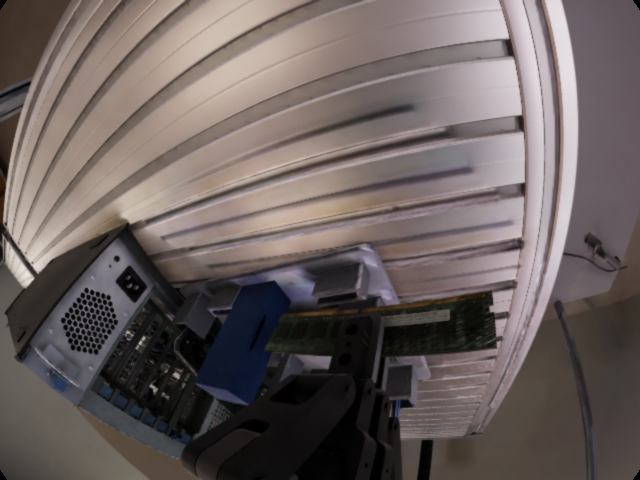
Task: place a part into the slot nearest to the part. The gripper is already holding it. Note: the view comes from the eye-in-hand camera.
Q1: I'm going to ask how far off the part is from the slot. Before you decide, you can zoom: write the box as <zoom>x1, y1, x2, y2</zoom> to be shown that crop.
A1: <zoom>180, 210, 450, 480</zoom>
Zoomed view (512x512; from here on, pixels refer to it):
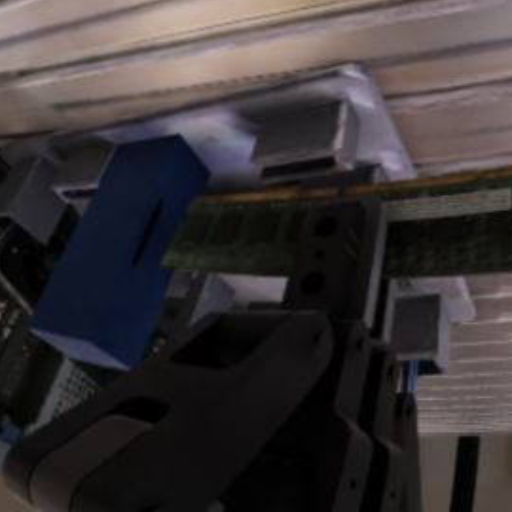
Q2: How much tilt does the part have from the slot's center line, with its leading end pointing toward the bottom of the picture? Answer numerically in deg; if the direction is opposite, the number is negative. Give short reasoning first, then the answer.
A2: Leading end at (177, 231)
50 mm back along its center line: (297, 231)
If it were straight, that would be at (307, 222)
The difference has a component of 8.3 px toward the bottom of the picture
At about 3.29 px/mm, that's 8.3 / 3.29 = 2.5 mm
Its tail end leans asin(2.5 / 50) = 3° that way, so its leading end points toward the top of the picture
Answer: -3
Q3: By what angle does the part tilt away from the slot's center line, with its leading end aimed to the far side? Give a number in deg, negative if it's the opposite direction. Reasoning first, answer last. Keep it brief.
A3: If it were straight, the part would be seen about 51° from end-on
It's seen about 44° from end-on
Its tail end leans 51 - 44 = 7° to the near side, so its leading end points to the far side
Answer: 7
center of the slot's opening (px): (148, 231)
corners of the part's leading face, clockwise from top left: (193, 196), (195, 198), (161, 268), (158, 266)
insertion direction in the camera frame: [-0.87, 0.23, 0.44]
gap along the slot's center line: 14.1 mm
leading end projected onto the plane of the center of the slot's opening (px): (148, 232)
